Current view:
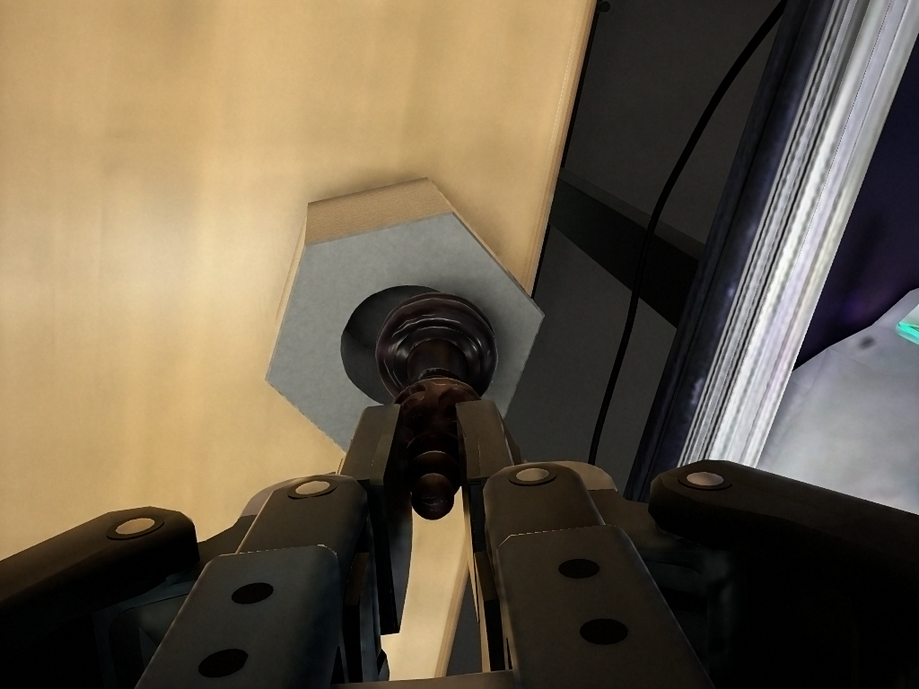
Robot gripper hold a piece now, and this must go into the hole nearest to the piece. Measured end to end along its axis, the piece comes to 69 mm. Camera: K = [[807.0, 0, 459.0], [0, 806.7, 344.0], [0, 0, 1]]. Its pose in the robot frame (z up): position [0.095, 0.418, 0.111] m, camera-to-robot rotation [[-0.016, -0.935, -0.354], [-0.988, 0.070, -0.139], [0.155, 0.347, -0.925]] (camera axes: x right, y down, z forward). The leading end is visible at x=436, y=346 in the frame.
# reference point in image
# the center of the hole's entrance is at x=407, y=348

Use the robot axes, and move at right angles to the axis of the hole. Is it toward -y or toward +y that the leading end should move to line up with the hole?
+y
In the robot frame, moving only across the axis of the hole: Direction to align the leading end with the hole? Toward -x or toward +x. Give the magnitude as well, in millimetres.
-x, 1.1 mm
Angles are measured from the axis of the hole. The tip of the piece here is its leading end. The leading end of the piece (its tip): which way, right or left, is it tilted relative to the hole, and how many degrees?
Right, 7.8°
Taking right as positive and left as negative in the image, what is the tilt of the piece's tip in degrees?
7.8°
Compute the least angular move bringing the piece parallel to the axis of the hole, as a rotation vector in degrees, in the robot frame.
[8, 1, 0]
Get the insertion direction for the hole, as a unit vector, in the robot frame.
[0.00, 0.00, -1.00]
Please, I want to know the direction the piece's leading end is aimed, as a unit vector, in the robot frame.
[0.02, -0.14, -0.99]
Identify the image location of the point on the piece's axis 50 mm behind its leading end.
x=435, y=449
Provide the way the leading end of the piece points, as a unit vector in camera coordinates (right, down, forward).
[-0.02, -0.37, 0.93]
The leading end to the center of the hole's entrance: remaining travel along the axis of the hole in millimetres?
3.3 mm
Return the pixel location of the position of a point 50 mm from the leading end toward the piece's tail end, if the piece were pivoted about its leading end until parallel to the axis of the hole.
x=472, y=443
